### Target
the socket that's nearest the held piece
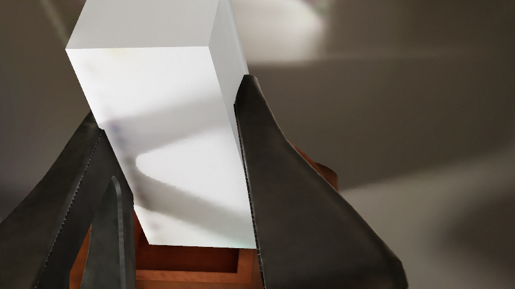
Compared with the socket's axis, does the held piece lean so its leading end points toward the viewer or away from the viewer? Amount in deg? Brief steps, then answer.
Leading end at [213, 208]
50 mm back along its center line: [179, 68]
If it were straight, that would be at [185, 69]
The difference has a component of 2.0 px away from the viewer
At about 3.08 px/mm, that's 2.0 / 3.08 = 0.6 mm
Its back end leans asin(0.6 / 50) = 1° that way, so its leading end points toward the viewer
So: toward, 1°
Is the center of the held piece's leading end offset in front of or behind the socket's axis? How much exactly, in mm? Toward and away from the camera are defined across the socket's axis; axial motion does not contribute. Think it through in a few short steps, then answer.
Leading end at [213, 208], socket at [181, 230]
Gap along the axis ≈ 1.9 mm
Pushed straight in, it lands at [214, 212]
Its miss has a component of 9.4 px away from the viewer
Scale that way ≈ 3.05 px/mm
Offset = 9.4 / 3.05 = 3.1 mm
So: behind, 3.1 mm
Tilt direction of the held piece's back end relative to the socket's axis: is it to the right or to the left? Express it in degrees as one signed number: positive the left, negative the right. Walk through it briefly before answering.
Leading end at [213, 208]
50 mm back along its center line: [179, 68]
If it were straight, that would be at [185, 69]
The difference has a component of 5.6 px to the left
At about 4.65 px/mm, that's 5.6 / 4.65 = 1.2 mm
Its back end leans asin(1.2 / 50) = 1° that way, so its leading end points to the right
So: 1
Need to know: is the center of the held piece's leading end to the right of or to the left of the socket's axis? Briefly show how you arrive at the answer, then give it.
Leading end at [213, 208], socket at [181, 230]
Gap along the axis ≈ 1.9 mm
Pushed straight in, it lands at [214, 212]
Its miss has a component of 35.6 px to the right
Scale that way ≈ 3.78 px/mm
Offset = 35.6 / 3.78 = 9.4 mm
So: right
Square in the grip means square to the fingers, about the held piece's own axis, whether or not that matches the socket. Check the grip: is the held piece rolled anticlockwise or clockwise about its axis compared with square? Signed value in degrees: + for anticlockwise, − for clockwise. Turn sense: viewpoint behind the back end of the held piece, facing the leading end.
-12
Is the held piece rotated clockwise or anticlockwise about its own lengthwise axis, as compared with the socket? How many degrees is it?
clockwise, 2°
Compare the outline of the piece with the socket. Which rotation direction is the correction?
Counterclockwise
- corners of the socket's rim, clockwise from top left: [132, 192], [245, 194], [236, 273], [114, 269]
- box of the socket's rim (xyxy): [114, 192, 245, 273]
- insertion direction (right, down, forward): [0.12, 0.68, 0.72]
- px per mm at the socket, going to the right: 3.8
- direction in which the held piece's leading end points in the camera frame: [0.15, 0.69, 0.71]
